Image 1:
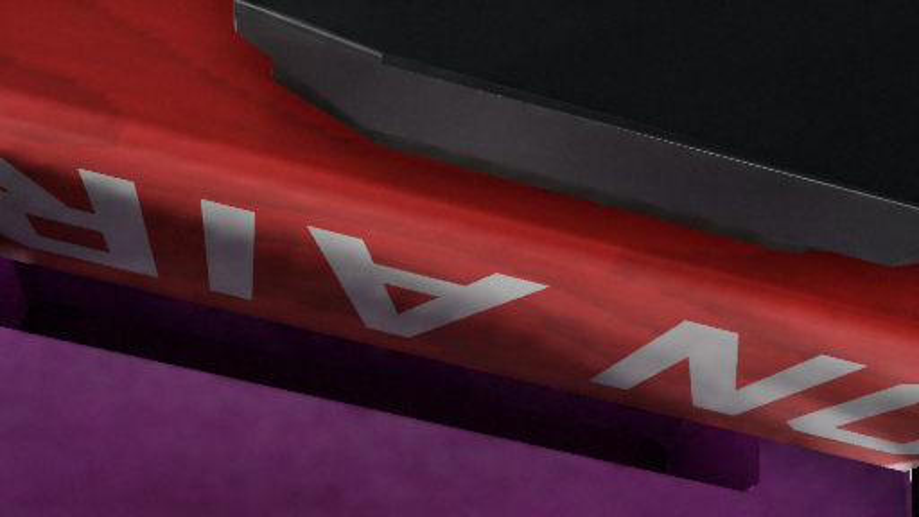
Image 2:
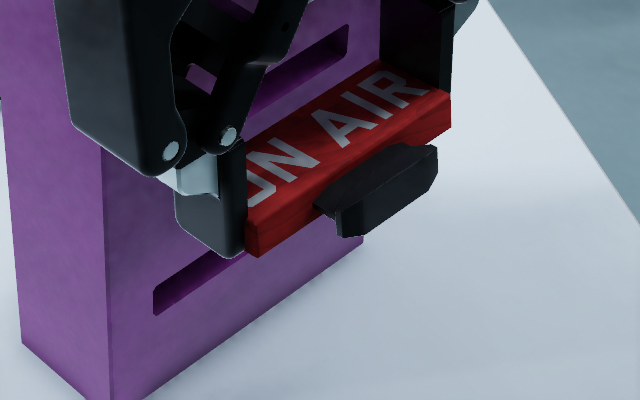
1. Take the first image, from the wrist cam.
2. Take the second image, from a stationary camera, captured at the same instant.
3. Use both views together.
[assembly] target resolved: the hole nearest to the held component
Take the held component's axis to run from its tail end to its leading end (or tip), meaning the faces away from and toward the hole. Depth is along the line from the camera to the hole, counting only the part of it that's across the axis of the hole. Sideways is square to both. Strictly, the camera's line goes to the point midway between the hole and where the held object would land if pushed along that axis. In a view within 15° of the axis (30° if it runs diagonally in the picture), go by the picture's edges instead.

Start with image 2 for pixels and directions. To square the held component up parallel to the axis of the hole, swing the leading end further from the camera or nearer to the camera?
nearer

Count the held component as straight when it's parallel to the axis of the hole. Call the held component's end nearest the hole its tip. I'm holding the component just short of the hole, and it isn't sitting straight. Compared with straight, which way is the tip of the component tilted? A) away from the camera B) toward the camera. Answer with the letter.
A

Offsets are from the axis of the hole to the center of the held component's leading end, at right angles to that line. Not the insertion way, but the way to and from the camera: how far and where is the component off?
4.6 mm too close to the camera

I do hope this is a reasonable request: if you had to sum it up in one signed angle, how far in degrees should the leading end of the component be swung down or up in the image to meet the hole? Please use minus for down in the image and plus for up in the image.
+6°

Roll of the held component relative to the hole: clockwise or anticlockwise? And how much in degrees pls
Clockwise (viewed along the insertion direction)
0 deg

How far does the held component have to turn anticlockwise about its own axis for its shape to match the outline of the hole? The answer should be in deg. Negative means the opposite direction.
0
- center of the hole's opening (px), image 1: (384, 345)
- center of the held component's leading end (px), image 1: (479, 297)
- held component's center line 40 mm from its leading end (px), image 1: (693, 28)
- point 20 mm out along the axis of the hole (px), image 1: (427, 242)
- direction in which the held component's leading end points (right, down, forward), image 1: [-0.20, 0.31, 0.93]
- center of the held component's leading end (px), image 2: (283, 133)
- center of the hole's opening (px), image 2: (253, 98)
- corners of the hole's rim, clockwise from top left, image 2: (150, 145), (349, 21), (346, 56), (151, 179)
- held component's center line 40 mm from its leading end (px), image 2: (392, 193)
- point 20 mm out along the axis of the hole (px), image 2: (304, 135)
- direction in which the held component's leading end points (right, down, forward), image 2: [-0.71, -0.40, 0.58]
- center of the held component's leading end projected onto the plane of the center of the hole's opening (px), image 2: (239, 101)
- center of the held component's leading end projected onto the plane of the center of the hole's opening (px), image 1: (435, 376)

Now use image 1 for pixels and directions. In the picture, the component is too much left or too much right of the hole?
Too much right
